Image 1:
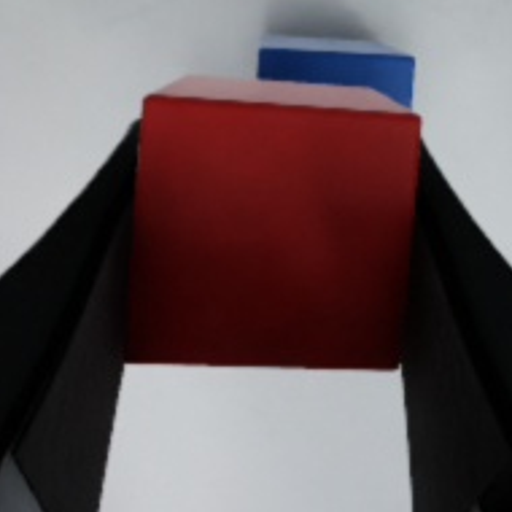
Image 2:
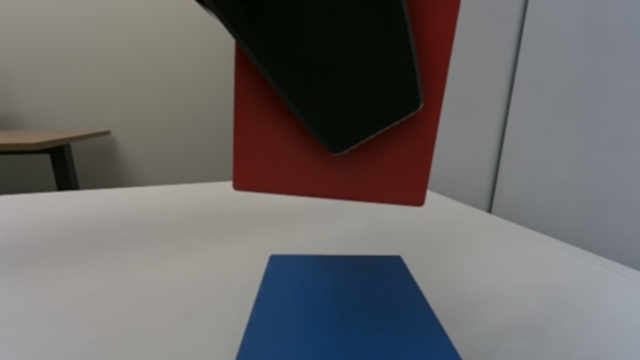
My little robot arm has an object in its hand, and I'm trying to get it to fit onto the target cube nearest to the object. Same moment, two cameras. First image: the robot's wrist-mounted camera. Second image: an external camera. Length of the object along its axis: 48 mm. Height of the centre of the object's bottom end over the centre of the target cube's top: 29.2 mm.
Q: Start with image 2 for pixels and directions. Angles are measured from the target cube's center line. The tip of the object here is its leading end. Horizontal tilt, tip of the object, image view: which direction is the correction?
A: Right
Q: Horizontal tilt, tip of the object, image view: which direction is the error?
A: Left
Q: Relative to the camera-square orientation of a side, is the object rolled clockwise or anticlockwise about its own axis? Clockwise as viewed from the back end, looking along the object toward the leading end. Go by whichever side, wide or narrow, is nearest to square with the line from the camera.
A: Anticlockwise
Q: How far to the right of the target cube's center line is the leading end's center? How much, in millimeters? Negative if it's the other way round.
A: -5
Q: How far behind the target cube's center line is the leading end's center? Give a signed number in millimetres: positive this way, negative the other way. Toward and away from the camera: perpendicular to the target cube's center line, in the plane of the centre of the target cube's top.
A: 19
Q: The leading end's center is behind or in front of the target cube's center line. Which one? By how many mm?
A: Behind, 19 mm
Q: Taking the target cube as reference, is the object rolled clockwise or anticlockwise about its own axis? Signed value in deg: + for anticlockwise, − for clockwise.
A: -1
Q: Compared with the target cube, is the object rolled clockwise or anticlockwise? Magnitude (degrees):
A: Clockwise, 1°
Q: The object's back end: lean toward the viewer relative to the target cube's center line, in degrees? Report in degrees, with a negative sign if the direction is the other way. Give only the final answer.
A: -1
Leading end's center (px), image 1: [273, 170]
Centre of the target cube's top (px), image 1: [333, 129]
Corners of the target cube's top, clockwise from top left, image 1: [258, 47], [417, 56], [404, 207], [249, 204]
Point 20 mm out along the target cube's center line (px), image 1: [342, 147]
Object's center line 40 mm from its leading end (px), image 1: [274, 222]
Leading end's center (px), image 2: [327, 178]
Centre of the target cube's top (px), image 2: [341, 296]
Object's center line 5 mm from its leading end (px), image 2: [328, 163]
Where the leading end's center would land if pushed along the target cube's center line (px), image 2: [325, 260]
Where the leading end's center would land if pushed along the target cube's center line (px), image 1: [271, 140]
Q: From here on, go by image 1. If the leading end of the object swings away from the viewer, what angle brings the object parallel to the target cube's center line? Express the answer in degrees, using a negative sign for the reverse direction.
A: -4
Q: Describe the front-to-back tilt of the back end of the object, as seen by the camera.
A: Leaning toward the camera
